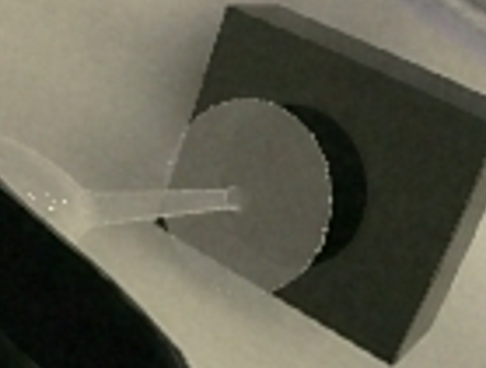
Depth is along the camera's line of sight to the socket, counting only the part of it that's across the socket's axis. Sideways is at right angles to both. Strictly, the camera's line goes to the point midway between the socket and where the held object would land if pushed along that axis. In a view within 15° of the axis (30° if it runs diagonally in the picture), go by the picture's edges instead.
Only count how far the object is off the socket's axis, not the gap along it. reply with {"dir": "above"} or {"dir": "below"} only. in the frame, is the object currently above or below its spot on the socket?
{"dir": "above"}
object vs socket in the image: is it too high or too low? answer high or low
high
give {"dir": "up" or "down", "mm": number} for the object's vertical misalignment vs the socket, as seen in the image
{"dir": "up", "mm": 2}
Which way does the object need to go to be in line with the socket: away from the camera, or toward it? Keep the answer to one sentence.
It needs to go away from the camera.
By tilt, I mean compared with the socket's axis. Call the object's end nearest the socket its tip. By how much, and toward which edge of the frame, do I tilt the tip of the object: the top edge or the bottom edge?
7° toward the top edge
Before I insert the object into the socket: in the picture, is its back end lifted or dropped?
Lifted
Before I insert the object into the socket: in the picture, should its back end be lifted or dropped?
Dropped
